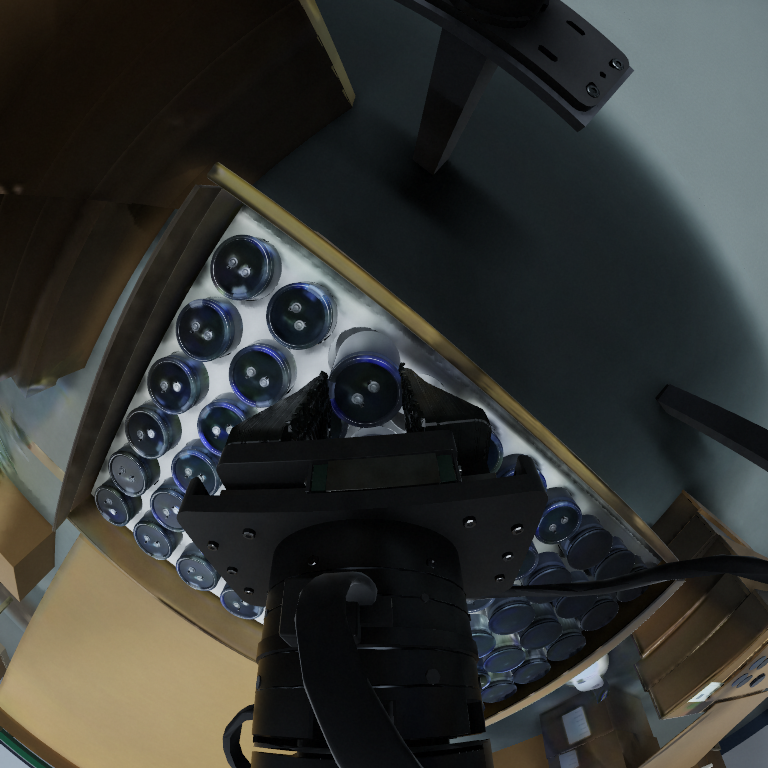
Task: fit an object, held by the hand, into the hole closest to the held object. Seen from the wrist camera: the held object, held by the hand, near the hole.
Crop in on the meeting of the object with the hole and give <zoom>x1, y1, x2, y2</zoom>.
<zoom>260, 300, 420, 460</zoom>
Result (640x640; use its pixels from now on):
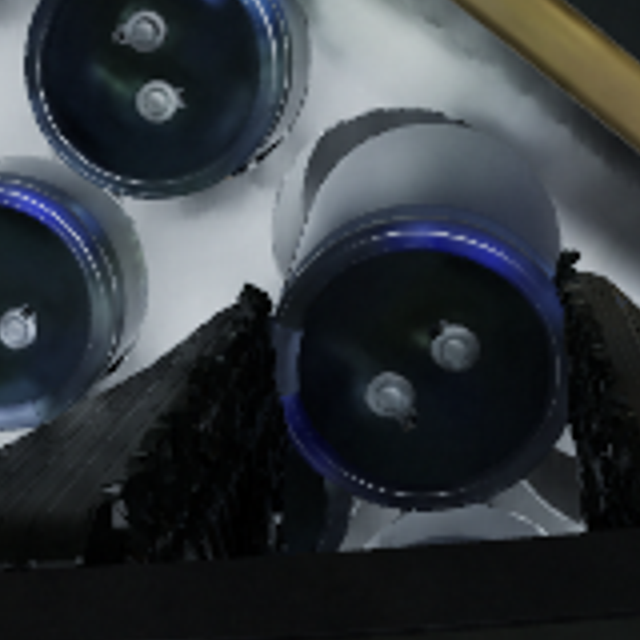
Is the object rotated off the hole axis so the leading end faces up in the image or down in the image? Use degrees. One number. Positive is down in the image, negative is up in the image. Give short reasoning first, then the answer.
Leading end at [433, 245]
50 mm back along its center line: [421, 375]
If it were straight, that would be at [414, 328]
The difference has a component of 48.0 px down in the image
At about 8.09 px/mm, that's 48.0 / 8.09 = 5.9 mm
Its tail end leans asin(5.9 / 50) = 7° that way, so its leading end points up in the image
=> -7
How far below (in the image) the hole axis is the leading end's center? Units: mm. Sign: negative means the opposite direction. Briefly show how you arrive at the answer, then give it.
Leading end at [433, 245], hole at [401, 236]
Gap along the axis ≈ 4.4 mm
Pushed straight in, it lands at [434, 239]
Its miss has a component of 3.0 px down in the image
Scale that way ≈ 6.42 px/mm
Offset = 3.0 / 6.42 = 0.5 mm
=> 0.5
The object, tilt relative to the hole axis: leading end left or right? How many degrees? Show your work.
Leading end at [433, 245]
50 mm back along its center line: [421, 375]
If it were straight, that would be at [414, 328]
The difference has a component of 6.6 px right
At about 8.38 px/mm, that's 6.6 / 8.38 = 0.8 mm
Its tail end leans asin(0.8 / 50) = 1° that way, so its leading end points left
=> 1 deg left
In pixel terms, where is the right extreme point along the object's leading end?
[560, 244]
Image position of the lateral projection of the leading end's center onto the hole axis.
[399, 242]
